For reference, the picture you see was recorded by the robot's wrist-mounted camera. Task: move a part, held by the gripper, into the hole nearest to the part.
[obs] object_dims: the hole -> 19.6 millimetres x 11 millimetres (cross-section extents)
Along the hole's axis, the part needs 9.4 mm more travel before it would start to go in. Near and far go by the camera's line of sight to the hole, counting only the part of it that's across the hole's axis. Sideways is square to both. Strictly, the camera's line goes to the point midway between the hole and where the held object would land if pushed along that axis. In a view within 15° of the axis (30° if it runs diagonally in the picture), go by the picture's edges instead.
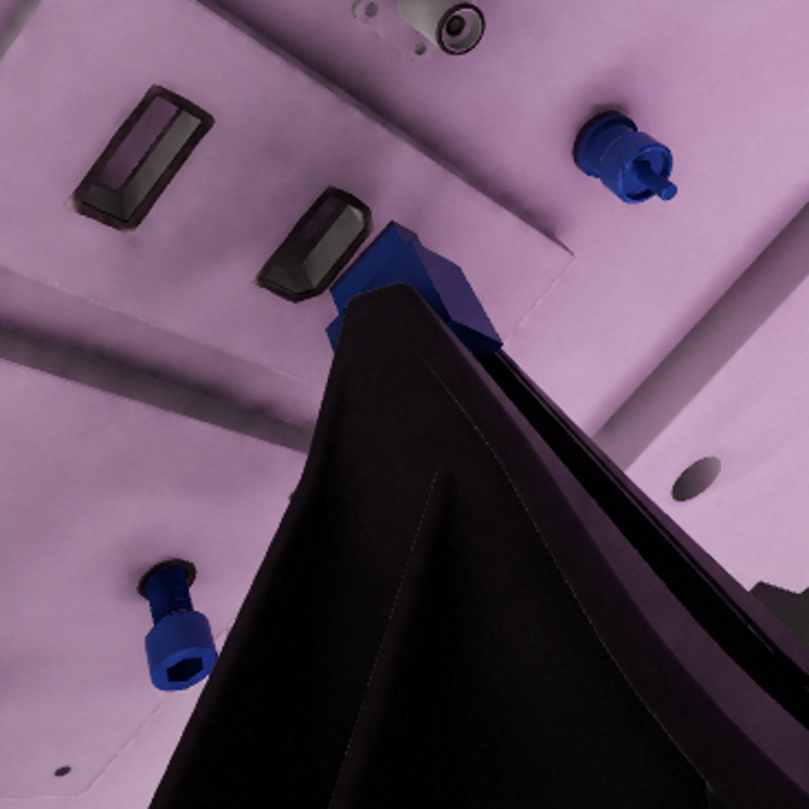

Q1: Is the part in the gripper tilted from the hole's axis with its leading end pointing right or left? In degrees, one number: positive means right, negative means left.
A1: 7
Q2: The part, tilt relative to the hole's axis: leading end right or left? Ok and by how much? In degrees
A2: 7° right
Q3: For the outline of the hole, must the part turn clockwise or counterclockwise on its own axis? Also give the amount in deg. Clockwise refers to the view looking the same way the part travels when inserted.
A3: 2° clockwise
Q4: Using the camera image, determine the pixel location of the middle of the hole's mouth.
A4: [319, 248]
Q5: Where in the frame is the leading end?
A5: [376, 262]
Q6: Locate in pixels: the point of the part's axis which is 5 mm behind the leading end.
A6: [385, 282]
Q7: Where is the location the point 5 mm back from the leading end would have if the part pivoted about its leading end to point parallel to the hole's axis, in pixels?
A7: [387, 279]
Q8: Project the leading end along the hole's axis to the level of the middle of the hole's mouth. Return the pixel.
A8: [355, 233]
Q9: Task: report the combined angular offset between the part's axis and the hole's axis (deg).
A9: 7
